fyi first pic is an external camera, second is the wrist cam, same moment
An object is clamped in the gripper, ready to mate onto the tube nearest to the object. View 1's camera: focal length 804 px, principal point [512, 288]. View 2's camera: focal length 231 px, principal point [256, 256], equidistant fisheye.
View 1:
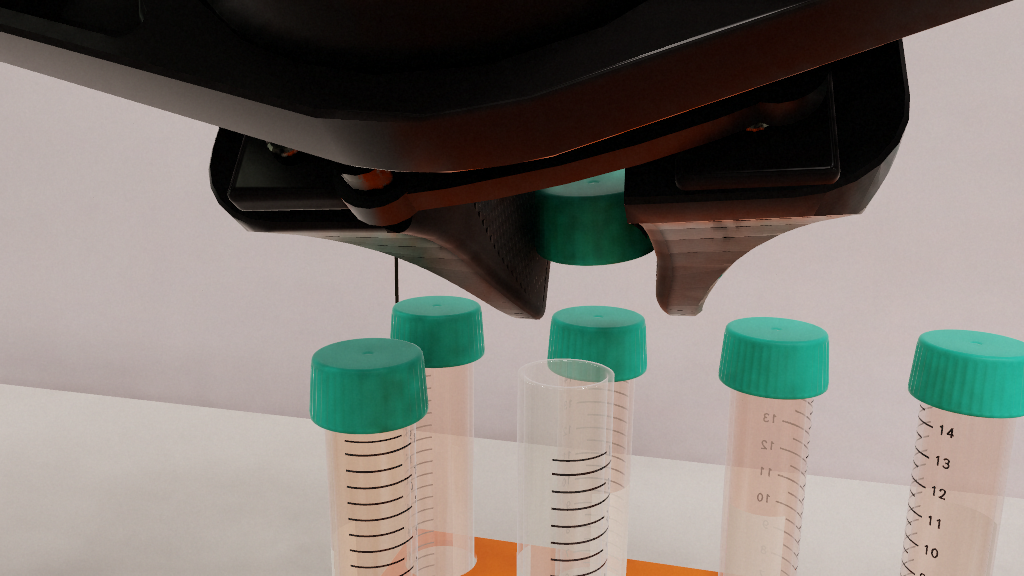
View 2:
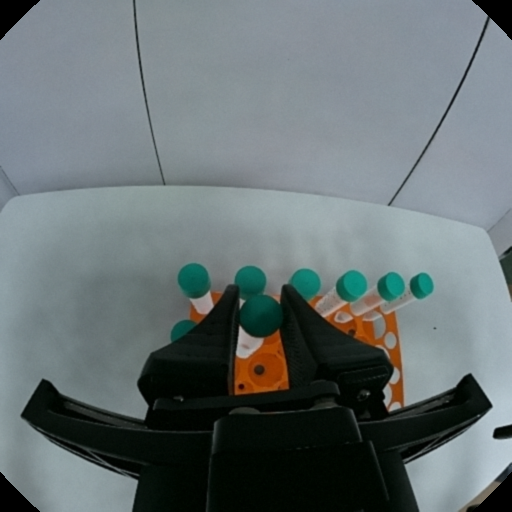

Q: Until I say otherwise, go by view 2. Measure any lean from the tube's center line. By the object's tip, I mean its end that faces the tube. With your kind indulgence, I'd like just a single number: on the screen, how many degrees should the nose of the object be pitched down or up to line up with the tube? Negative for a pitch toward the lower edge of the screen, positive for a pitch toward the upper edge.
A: -10°
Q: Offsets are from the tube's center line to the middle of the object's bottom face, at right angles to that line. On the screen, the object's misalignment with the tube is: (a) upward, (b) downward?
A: (a) upward
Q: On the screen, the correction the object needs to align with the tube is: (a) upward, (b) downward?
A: (b) downward
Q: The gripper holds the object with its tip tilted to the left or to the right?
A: The tip is tilted to the right.
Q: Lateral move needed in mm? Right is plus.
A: -3.8 mm
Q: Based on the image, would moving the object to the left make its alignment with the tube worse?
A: No
